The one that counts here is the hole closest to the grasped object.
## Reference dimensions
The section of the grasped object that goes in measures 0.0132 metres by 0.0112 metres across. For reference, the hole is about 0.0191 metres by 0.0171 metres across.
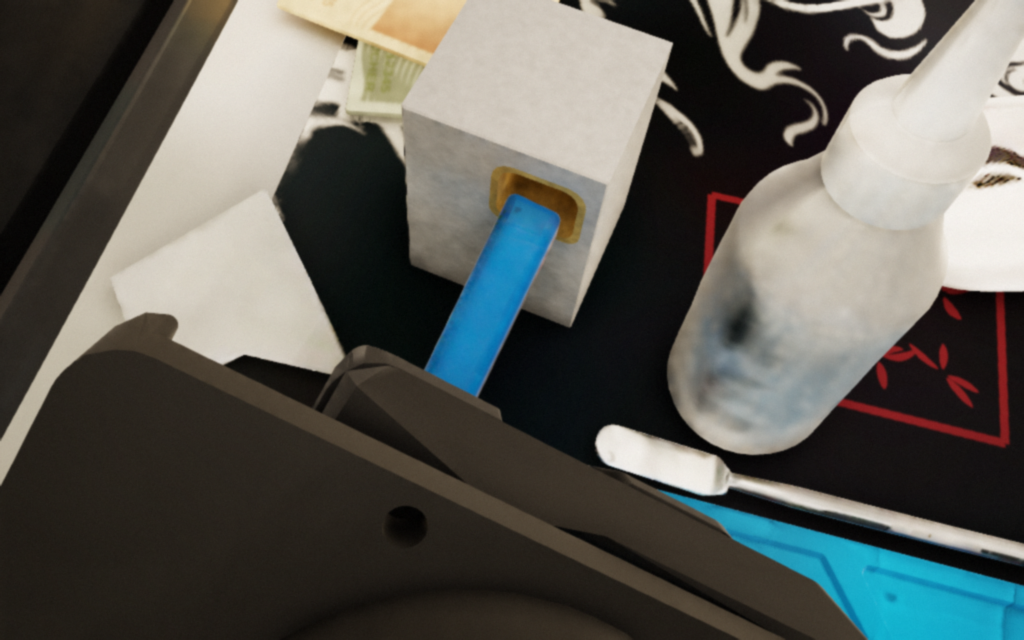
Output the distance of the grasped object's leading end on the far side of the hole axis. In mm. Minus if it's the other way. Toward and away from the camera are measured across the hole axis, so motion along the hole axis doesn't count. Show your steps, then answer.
Leading end at [535, 209], hole at [536, 205]
Gap along the axis ≈ 1.1 mm
Pushed straight in, it lands at [537, 206]
Its miss has a component of 0.1 px away from the camera
Scale that way ≈ 2.51 px/mm
Offset = 0.1 / 2.51 = 0.0 mm
=> 0.0
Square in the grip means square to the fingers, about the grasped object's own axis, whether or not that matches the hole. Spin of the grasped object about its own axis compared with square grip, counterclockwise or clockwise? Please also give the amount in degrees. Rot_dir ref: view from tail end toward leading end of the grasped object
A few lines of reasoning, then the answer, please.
Across its leading end, its midline runs from [509, 198] to [561, 220]
Square in the fingers, that would run from [511, 195] to [558, 224]
So it's rolled about 18° counterclockwise
=> Counterclockwise, 18°
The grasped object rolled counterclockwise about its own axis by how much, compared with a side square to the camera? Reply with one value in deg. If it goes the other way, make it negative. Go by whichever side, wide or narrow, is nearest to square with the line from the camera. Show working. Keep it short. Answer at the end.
Across its leading end, its midline runs from [509, 198] to [561, 220]
Square to the camera, that would run from [509, 197] to [560, 222]
So it's rolled about 6° counterclockwise
=> 6
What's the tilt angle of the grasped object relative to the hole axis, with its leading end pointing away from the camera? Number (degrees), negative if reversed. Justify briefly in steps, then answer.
If it were straight, the grasped object would be seen about 56° from end-on
It's seen about 61° from end-on
Its tail end leans 61 - 56 = 5° away from the camera, so its leading end points towards the camera
=> -5
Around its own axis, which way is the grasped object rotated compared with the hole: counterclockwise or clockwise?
Clockwise
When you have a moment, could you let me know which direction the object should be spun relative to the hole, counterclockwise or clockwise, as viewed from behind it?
Counterclockwise
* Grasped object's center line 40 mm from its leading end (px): [461, 361]
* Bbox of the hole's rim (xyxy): [496, 172, 577, 237]
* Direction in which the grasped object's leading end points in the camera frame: [0.40, -0.84, 0.38]
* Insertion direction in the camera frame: [0.38, -0.80, 0.46]
